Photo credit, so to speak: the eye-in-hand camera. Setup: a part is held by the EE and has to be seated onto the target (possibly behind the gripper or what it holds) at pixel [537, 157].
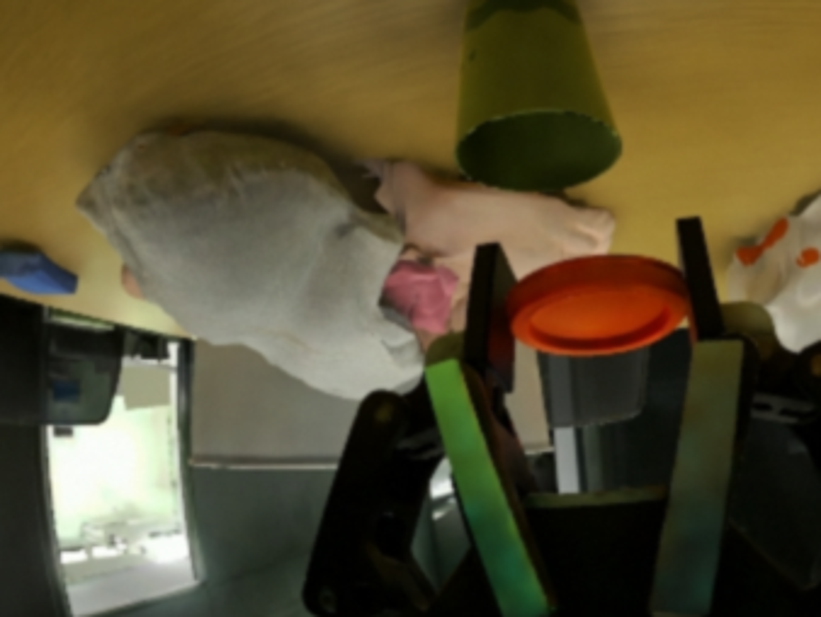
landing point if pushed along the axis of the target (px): (588, 185)

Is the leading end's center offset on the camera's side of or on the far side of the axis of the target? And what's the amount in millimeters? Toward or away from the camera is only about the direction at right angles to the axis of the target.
far side, 20 mm
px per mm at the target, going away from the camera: 1.8
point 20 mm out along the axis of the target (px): (540, 228)

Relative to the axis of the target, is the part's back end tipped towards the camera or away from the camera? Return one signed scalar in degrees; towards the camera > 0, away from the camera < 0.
14

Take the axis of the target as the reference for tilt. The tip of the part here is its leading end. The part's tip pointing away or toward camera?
away
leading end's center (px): (597, 300)
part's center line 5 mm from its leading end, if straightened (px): (599, 318)
